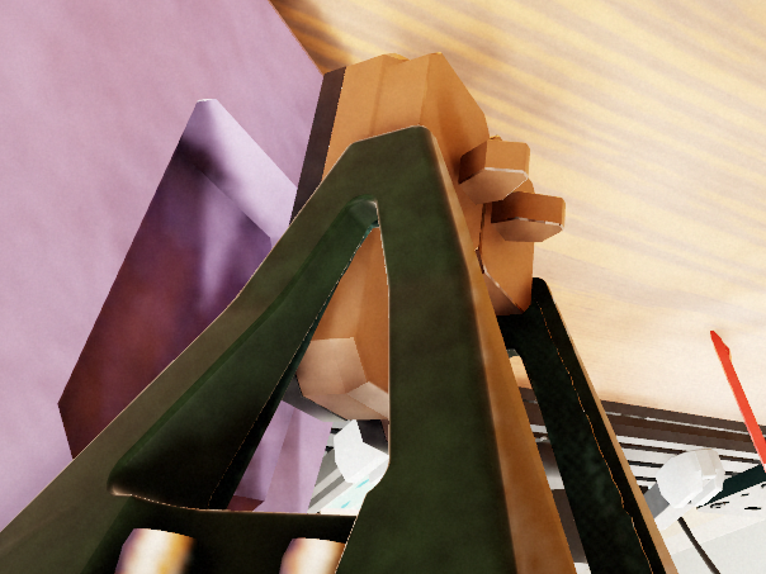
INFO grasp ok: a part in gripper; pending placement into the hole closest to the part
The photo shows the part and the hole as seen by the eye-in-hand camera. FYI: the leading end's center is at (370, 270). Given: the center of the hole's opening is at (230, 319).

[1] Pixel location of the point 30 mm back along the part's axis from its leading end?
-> (520, 247)

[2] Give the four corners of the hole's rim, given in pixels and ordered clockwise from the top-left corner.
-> (204, 86), (346, 242), (254, 534), (37, 447)

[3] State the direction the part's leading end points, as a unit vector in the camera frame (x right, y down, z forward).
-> [-0.84, 0.12, 0.53]

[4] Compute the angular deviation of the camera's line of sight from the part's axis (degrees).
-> 57°

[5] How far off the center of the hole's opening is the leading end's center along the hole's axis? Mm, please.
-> 23 mm

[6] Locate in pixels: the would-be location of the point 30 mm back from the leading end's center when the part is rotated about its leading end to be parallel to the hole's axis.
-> (523, 269)

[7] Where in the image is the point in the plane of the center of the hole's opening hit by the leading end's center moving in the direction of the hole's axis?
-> (275, 271)

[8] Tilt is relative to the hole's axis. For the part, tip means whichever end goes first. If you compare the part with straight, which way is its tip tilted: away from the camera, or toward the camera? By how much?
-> Away from the camera, 2 degrees

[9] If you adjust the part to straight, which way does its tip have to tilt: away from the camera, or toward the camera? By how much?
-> Toward the camera, 2 degrees

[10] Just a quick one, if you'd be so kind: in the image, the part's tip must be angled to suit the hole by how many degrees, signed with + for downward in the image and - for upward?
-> -7°

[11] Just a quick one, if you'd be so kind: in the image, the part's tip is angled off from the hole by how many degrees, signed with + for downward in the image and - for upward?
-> +7°

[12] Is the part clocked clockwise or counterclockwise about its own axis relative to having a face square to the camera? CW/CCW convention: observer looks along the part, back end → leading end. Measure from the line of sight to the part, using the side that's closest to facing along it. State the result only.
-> clockwise

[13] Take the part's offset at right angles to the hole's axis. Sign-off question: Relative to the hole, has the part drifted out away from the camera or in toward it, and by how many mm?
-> Out away from the camera, 13 mm

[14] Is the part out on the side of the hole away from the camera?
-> Yes

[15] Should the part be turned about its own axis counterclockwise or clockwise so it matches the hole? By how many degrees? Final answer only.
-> clockwise, 3°

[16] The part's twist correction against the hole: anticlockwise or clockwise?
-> The twist correction is clockwise.

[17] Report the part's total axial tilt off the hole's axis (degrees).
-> 7°
